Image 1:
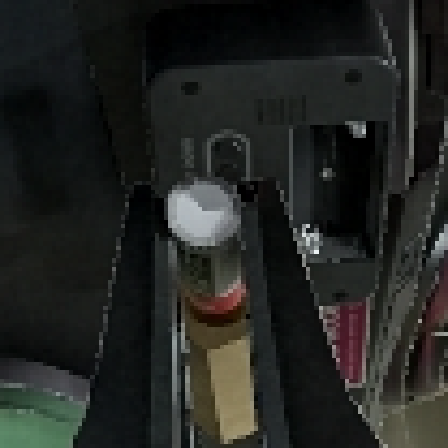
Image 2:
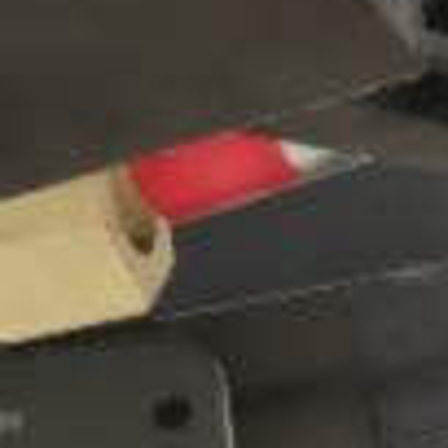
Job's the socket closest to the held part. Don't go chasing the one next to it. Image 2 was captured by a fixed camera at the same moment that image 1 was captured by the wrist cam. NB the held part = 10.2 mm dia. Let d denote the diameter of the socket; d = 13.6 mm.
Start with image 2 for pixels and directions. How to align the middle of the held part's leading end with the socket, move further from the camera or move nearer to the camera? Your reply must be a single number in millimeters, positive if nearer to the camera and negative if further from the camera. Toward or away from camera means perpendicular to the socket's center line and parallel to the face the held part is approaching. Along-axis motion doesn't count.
0.6
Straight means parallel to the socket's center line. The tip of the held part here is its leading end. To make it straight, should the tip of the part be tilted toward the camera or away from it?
The tip should be tilted 12° toward the camera.
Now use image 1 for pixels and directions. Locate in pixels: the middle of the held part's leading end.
(215, 288)
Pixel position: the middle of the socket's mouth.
(218, 291)
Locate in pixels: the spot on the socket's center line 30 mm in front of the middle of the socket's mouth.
(208, 200)
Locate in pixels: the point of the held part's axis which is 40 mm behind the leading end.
(205, 219)
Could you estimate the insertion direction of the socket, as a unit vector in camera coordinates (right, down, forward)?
[-0.01, 0.46, 0.89]
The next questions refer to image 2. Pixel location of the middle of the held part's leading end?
(142, 174)
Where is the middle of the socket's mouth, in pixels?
(130, 180)
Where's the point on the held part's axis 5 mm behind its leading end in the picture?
(198, 156)
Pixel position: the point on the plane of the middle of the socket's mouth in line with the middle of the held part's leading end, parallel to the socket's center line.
(131, 176)
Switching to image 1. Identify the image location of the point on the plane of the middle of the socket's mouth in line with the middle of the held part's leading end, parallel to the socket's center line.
(215, 290)
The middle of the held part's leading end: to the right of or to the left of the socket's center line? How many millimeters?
left, 0.5 mm
